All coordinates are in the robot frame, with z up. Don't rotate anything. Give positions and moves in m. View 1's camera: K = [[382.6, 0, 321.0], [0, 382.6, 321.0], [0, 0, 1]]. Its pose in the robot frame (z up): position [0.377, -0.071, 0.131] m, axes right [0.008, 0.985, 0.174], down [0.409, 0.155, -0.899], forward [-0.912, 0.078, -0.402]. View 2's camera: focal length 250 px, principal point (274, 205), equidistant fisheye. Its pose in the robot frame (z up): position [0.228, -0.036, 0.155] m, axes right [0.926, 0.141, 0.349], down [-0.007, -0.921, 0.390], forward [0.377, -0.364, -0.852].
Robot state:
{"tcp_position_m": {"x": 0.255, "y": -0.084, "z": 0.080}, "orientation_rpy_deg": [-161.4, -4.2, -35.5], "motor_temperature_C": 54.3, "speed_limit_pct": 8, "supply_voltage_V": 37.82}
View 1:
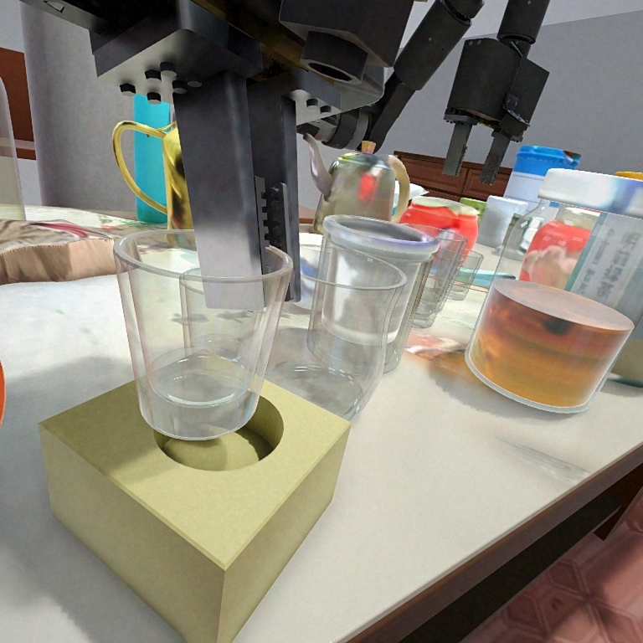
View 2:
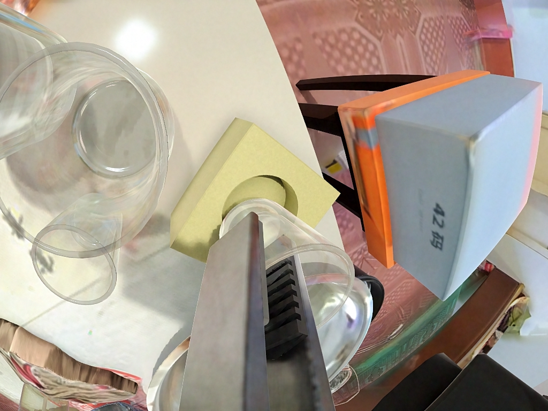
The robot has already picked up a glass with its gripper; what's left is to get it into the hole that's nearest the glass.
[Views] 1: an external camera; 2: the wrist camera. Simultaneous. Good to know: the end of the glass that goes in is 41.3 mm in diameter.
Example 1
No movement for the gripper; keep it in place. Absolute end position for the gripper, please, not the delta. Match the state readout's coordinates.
{"x": 0.255, "y": -0.084, "z": 0.080}
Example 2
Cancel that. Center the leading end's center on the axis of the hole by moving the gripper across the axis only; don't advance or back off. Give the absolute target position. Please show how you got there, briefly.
Now at {"x": 0.255, "y": -0.084, "z": 0.080}
Move by {"x": 0.004, "y": 0.008, "z": 0.000}
x: 0.255 + 0.004 = 0.259
y: -0.084 + 0.008 = -0.076
z: 0.080 + 0.000 = 0.080
Final answer: {"x": 0.259, "y": -0.076, "z": 0.080}
